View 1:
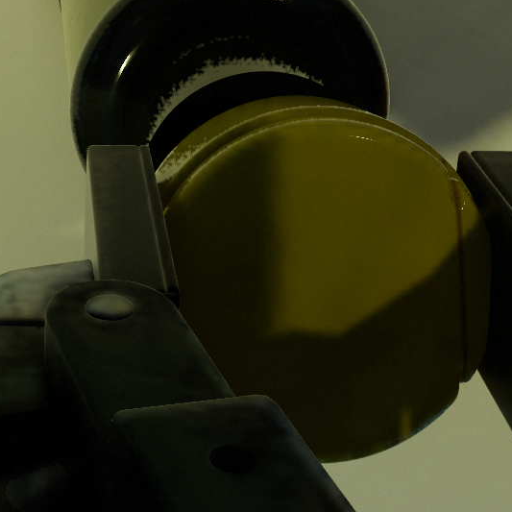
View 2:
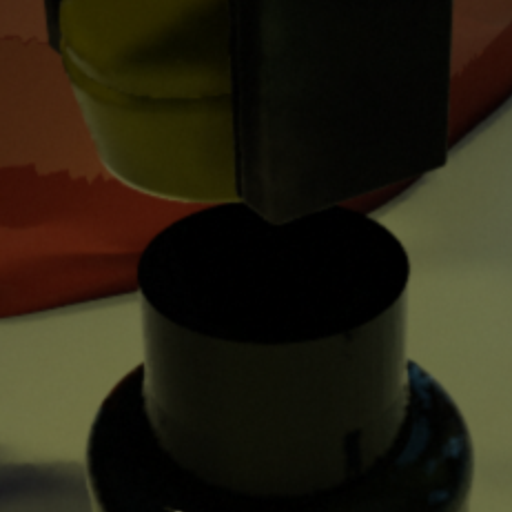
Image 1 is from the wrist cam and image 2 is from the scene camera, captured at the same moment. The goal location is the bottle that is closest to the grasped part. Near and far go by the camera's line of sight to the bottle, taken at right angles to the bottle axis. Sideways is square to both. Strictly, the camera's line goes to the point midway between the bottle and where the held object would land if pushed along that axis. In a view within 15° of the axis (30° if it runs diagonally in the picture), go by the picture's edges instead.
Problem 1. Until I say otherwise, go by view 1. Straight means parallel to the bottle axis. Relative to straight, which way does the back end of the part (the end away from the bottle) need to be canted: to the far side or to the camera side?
Far side

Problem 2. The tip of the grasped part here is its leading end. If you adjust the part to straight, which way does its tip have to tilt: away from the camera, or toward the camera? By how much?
Toward the camera, 10.9 degrees

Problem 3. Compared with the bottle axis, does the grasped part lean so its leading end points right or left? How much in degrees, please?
Left, 5.3 degrees

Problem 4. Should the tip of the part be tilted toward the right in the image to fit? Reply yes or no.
yes

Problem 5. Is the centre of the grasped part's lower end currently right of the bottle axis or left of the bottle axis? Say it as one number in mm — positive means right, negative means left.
0.5

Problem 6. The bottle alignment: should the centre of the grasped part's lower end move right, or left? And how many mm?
Left, 0.5 mm

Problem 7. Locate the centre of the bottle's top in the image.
(258, 182)

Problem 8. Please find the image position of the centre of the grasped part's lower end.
(292, 257)

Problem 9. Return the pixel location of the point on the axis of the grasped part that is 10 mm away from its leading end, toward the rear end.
(310, 279)

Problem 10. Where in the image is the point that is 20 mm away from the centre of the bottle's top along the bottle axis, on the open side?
(284, 247)

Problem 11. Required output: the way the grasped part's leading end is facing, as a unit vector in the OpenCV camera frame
[-0.02, -0.11, 0.99]

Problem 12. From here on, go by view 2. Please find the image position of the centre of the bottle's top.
(270, 266)

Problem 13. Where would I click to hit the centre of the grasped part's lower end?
(261, 93)

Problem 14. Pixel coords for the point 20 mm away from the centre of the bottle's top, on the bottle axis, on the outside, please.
(267, 119)

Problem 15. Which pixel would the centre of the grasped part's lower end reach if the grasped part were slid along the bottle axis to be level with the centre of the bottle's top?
(266, 266)

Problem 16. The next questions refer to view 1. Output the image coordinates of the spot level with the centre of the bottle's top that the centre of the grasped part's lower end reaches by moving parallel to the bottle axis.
(261, 179)
